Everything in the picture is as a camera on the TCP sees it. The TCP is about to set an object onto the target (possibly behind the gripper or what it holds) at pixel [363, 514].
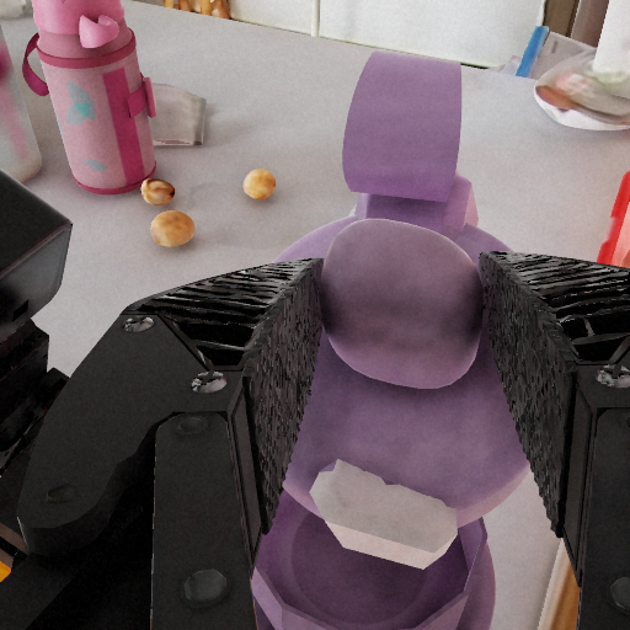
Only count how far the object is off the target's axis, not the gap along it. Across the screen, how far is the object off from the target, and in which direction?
4.3 mm to the right
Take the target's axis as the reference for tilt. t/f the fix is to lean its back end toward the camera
false
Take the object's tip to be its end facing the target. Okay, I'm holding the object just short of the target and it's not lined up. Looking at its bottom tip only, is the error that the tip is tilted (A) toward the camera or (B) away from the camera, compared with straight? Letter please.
B
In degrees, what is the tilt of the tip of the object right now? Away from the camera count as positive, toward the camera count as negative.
+19.3°
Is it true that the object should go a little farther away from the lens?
No
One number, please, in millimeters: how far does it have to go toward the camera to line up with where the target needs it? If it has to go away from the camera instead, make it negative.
+13.8 mm
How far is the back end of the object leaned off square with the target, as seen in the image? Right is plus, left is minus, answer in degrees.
-4.7°
